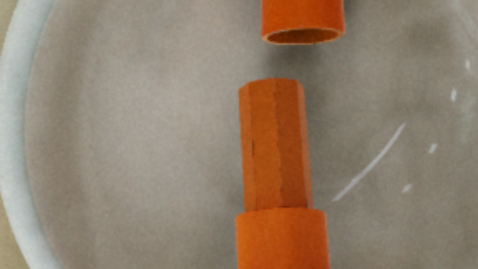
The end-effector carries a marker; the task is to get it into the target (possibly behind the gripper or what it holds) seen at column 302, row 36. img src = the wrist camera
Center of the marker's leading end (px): [270, 88]
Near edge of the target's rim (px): [303, 28]
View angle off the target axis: 78 deg
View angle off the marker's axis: 71 deg
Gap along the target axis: 11.6 mm
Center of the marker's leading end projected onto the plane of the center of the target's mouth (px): [269, 33]
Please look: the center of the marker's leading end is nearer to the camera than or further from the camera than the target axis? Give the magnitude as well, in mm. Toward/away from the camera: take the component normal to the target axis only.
4.5 mm nearer
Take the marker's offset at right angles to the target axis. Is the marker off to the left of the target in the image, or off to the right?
It's off to the left.
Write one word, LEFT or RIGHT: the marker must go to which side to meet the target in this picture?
RIGHT
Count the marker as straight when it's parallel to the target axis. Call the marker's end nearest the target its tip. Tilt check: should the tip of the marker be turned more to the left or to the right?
right
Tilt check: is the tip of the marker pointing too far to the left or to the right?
left
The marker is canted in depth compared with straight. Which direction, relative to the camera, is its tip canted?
Away from the camera
